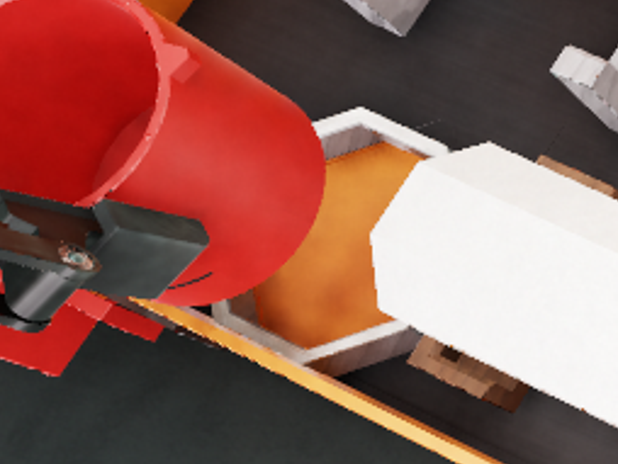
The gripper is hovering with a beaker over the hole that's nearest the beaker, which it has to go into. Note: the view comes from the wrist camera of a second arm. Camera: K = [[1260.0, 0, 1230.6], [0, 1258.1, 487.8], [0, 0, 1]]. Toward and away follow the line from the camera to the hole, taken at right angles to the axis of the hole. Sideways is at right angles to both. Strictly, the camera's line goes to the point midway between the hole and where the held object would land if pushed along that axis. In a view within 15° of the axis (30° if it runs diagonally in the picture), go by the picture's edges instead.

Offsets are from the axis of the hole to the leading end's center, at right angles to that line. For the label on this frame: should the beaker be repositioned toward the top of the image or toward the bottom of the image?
Top
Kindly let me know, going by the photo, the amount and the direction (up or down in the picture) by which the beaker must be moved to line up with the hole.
Up, 6.0 mm
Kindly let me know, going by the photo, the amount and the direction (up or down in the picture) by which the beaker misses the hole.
Down, 6.0 mm
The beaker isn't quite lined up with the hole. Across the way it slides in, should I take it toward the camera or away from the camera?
toward
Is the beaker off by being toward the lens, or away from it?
Away from the lens, 1.8 mm.
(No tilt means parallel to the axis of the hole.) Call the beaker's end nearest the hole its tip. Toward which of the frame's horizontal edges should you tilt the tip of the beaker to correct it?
Toward the bottom edge
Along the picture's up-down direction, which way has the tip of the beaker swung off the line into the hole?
Upward
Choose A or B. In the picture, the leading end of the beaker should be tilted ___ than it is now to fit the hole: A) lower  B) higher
A
